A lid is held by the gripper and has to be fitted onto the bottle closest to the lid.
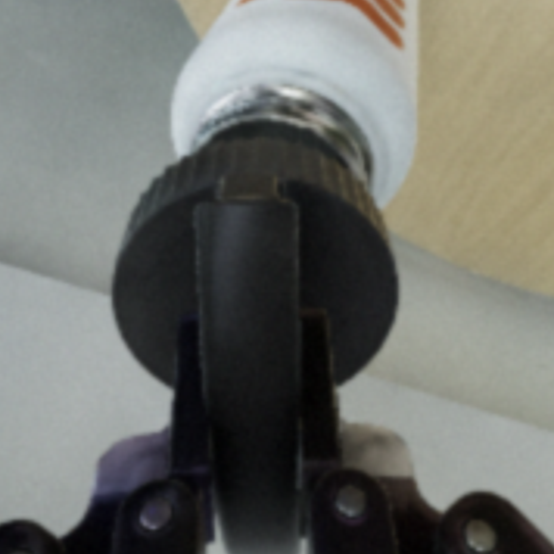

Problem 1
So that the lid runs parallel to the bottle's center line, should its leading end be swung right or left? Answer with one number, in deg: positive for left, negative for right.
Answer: -9
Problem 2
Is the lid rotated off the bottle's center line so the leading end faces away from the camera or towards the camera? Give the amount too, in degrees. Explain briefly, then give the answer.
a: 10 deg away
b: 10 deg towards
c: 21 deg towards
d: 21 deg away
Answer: Leading end at [258, 256]
50 mm back along its center line: [257, 397]
If it were straight, that would be at [207, 418]
The difference has a component of 27.5 px towards the camera
At about 3.12 px/mm, that's 27.5 / 3.12 = 8.8 mm
Its back end leans asin(8.8 / 50) = 10° that way, so its leading end points away from the camera
Final answer: a
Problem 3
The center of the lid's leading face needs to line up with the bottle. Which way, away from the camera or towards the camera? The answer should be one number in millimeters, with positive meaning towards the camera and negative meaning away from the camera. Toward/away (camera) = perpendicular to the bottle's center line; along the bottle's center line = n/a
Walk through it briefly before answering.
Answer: Leading end at [258, 256], bottle at [272, 193]
Gap along the axis ≈ 40.4 mm
Pushed straight on, it lands at [284, 172]
Its miss has a component of 24.2 px towards the camera
Scale that way ≈ 2.55 px/mm
Offset = 24.2 / 2.55 = 9.5 mm
Final answer: -9.5
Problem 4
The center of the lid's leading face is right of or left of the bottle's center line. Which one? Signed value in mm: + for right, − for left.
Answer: 1.5
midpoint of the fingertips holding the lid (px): [256, 341]
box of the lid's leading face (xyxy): [124, 135, 387, 358]
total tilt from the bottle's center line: 14 deg
